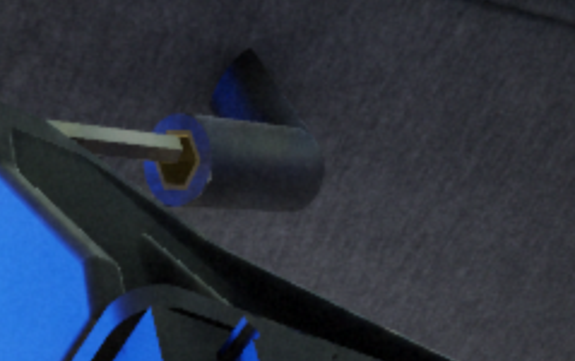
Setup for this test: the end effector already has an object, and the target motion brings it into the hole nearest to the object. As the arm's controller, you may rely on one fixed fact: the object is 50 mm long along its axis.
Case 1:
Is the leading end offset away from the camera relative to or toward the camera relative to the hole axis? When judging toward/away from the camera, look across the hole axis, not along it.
toward

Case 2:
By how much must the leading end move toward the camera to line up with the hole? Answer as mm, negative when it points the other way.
-2

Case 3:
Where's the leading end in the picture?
[172, 149]

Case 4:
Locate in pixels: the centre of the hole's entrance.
[176, 159]

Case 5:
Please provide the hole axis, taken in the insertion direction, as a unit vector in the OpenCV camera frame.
[0.75, 0.05, 0.66]

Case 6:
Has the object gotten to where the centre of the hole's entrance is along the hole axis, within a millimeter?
no

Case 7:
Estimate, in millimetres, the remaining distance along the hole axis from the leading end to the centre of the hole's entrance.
3 mm

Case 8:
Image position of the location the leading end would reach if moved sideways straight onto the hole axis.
[165, 158]

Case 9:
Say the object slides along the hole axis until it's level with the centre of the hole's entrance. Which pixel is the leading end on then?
[183, 150]
